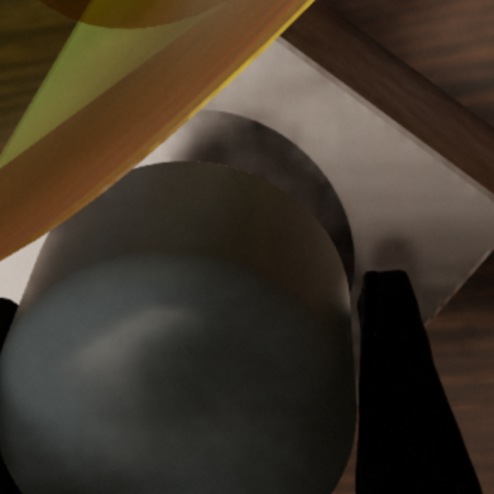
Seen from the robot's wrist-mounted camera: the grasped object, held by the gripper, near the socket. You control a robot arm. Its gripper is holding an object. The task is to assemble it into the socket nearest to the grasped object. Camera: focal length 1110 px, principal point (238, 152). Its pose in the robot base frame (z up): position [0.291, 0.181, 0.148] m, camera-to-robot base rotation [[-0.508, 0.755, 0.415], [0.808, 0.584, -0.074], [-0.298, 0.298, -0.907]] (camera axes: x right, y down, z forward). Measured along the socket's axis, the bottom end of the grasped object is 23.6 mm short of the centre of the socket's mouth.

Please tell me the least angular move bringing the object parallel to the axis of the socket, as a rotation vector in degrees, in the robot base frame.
[15, 5, 0]
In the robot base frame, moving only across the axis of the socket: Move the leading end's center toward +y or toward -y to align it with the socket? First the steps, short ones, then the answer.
Move to the right ≈ -5.4 mm, along [-0.53, 0.85, 0.00]
Move toward the bottom of the picture ≈ 3.6 mm, along [0.85, 0.53, 0.00]
y: -5.4 × 0.85 + 3.6 × 0.53 = -2.7 mm
Final answer: -y
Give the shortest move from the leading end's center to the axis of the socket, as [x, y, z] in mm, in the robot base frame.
[5.9, -2.7, 0.0]
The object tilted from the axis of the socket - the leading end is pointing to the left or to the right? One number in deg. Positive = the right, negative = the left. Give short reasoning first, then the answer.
Leading end at (190, 306)
20 mm back along its center line: (173, 418)
If it were straight, that would be at (115, 400)
The difference has a component of 54.9 px to the right
At about 10.42 px/mm, that's 54.9 / 10.42 = 5.3 mm
Its tail end leans asin(5.3 / 20) = 15° that way, so its leading end points to the left
Final answer: -15
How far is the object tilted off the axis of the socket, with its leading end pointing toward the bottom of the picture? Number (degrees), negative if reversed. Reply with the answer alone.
-4
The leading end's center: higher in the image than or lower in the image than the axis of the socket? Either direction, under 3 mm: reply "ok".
higher
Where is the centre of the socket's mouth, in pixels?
(212, 248)
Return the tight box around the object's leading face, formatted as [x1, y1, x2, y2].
[32, 160, 348, 437]
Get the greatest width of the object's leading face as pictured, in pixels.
318 px
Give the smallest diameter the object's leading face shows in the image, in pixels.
276 px
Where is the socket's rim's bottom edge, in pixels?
(213, 376)
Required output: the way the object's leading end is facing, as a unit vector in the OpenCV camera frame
[0.04, -0.38, 0.93]
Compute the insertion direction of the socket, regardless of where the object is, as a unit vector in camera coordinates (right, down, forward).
[0.30, -0.30, 0.91]
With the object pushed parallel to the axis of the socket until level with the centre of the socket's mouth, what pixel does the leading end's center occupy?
(253, 227)
